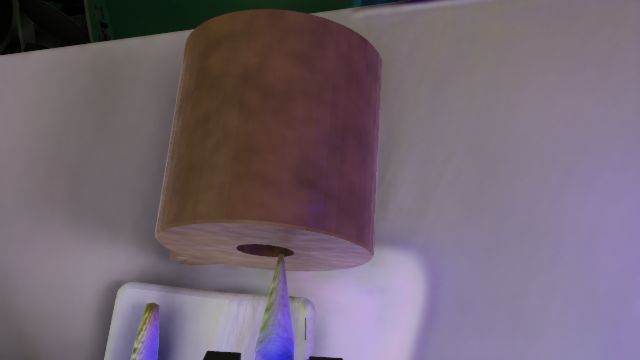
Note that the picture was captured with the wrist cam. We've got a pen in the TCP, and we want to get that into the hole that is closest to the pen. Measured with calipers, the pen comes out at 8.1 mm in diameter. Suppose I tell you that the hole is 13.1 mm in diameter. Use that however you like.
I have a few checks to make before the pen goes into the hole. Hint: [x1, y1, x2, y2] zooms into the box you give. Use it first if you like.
[190, 180, 370, 360]
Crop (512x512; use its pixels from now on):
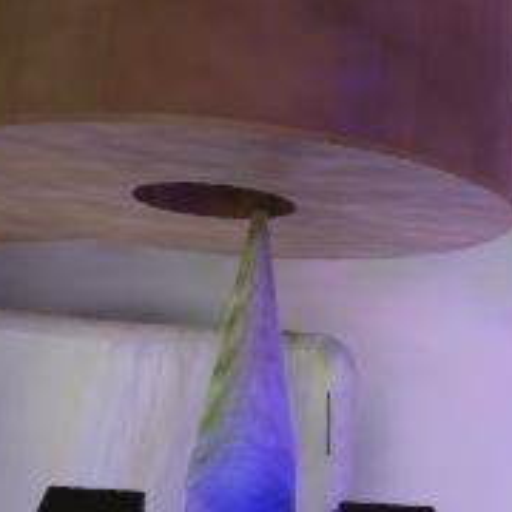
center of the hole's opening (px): [214, 201]
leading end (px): [259, 214]
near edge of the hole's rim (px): [214, 183]
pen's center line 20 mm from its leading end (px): [243, 458]
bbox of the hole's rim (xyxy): [132, 182, 295, 219]
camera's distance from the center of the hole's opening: 14.6 cm
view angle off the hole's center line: 78.4°
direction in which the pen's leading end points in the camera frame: [0.03, -0.83, 0.56]
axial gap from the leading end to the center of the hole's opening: 0.1 cm
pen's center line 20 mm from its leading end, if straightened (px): [235, 473]
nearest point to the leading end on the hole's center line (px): [212, 213]
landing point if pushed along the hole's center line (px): [261, 203]
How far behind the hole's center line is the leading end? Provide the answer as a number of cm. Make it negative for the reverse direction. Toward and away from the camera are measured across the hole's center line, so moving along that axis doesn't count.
-0.1
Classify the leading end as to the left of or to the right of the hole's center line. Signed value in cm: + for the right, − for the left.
0.4
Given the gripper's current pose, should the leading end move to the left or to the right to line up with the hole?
left
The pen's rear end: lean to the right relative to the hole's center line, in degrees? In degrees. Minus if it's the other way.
1.1
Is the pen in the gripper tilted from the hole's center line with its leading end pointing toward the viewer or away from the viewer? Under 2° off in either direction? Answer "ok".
away
